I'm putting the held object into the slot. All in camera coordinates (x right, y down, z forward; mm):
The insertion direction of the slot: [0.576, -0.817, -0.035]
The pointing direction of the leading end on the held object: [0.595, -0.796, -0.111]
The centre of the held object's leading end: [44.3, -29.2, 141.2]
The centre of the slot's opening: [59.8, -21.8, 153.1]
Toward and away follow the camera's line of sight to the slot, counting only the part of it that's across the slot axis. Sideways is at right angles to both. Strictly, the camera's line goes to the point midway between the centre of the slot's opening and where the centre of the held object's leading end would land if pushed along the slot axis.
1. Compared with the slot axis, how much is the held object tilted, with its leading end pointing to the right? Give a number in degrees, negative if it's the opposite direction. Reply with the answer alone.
2

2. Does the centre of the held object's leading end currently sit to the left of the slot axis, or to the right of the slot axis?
left

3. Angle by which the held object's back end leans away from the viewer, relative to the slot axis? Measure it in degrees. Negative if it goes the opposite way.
4

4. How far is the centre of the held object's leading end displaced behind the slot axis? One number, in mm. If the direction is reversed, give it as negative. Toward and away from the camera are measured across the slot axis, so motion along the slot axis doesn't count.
-14.9
